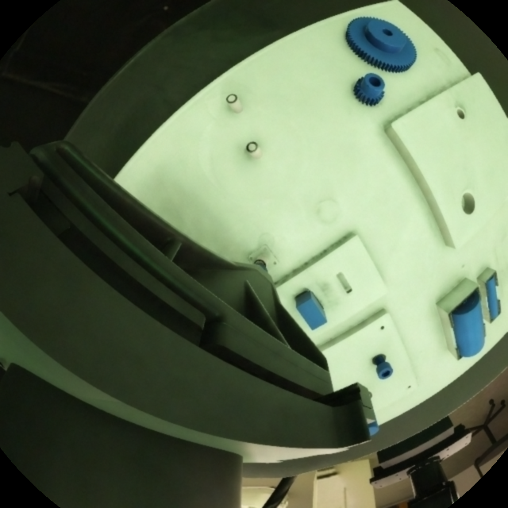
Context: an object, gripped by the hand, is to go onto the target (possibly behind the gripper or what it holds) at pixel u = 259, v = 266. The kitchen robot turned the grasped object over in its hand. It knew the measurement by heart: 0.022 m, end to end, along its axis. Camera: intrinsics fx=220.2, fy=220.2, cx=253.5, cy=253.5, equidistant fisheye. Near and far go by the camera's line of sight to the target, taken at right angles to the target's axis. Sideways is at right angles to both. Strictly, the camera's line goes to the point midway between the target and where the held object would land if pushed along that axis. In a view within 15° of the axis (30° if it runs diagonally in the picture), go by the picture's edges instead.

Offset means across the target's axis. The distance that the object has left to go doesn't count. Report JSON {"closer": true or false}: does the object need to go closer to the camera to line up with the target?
{"closer": true}

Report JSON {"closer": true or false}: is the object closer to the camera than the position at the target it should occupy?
{"closer": false}
